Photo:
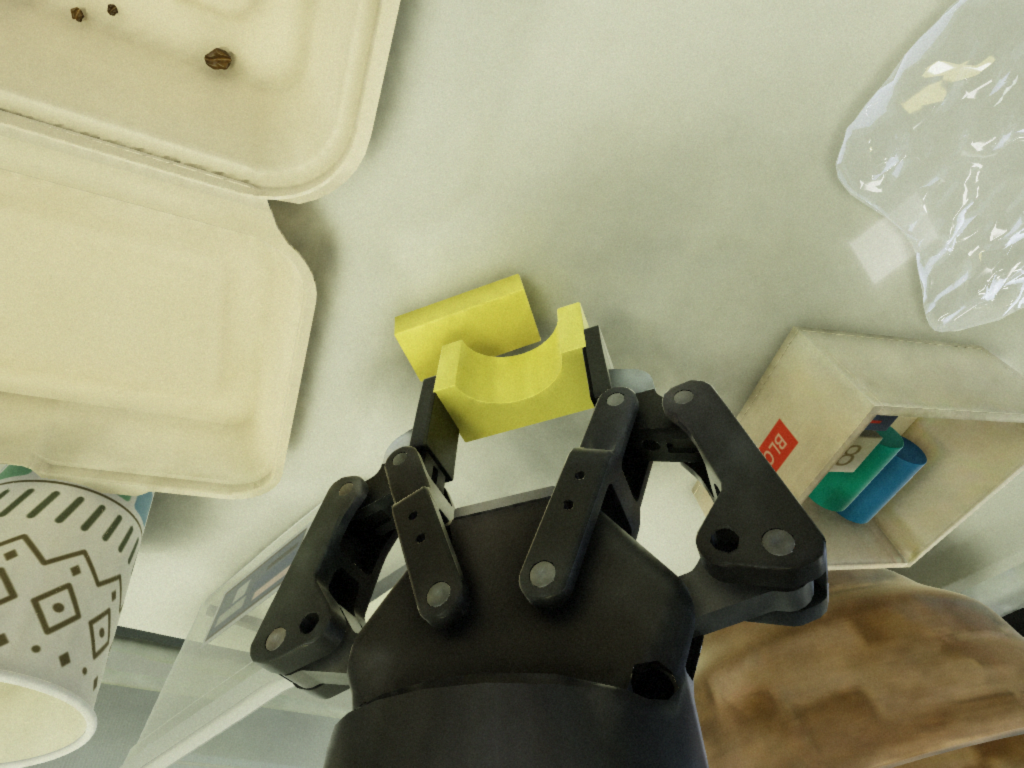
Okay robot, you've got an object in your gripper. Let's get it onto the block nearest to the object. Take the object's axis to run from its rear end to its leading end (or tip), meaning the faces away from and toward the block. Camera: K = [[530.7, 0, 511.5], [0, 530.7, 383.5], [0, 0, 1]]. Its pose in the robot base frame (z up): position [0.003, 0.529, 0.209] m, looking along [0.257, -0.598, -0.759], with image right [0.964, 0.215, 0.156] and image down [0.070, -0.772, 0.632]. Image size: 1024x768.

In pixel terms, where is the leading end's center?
x=521, y=351
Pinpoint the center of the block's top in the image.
x=469, y=338
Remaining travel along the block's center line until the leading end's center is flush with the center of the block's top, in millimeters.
19.1 mm
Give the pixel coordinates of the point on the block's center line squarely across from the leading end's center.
x=474, y=364
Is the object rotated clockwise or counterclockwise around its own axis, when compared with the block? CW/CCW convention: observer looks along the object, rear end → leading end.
counterclockwise
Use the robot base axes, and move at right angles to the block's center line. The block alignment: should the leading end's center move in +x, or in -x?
-x
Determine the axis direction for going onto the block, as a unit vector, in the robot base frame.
[0.00, 0.00, -1.00]
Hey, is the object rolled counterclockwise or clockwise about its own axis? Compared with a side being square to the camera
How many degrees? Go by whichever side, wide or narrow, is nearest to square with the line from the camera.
counterclockwise, 21 degrees
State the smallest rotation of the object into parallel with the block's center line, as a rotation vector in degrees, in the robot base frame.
[-2, 10, 0]
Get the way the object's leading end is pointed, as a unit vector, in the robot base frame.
[0.17, 0.04, -0.99]
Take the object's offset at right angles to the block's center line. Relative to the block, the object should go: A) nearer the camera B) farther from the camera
B
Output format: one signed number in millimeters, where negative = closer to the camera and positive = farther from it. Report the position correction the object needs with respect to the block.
1.0
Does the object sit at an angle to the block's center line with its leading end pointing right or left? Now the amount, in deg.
right, 10 degrees
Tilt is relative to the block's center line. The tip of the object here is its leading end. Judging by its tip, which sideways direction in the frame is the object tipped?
Right
